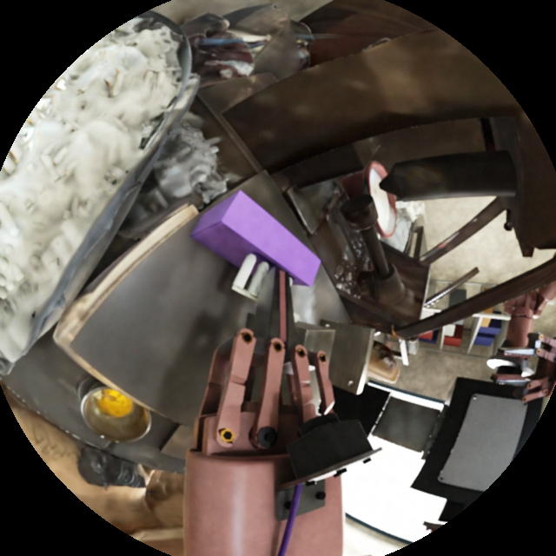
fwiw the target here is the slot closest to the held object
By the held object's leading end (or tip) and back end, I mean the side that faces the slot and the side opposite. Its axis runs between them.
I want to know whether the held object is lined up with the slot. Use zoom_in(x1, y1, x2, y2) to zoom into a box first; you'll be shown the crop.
zoom_in(210, 210, 310, 310)
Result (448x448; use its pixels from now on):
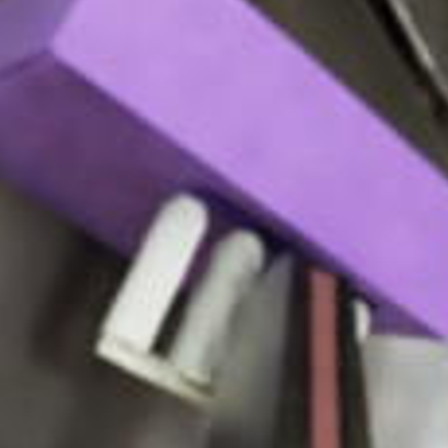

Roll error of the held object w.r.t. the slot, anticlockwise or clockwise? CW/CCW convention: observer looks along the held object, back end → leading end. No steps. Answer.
anticlockwise

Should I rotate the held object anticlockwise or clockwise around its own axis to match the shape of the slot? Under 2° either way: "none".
clockwise

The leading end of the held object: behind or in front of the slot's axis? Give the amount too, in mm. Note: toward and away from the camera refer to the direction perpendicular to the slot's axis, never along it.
Can't tell exactly from this view: somewhere between 6.0 mm in front and 5.0 mm behind. A closer look or another angle would help.

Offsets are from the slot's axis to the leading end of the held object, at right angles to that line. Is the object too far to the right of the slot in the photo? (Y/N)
N

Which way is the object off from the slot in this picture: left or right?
left

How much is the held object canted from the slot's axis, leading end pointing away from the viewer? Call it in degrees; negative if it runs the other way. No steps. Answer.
0.3
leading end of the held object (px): (274, 255)
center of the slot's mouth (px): (288, 252)
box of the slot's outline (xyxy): [185, 183, 379, 311]
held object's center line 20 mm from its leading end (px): (232, 350)
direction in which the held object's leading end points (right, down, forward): [0.38, -0.89, 0.26]
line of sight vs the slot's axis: 72.7°

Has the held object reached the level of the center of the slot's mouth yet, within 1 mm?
yes
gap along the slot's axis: 0.7 mm
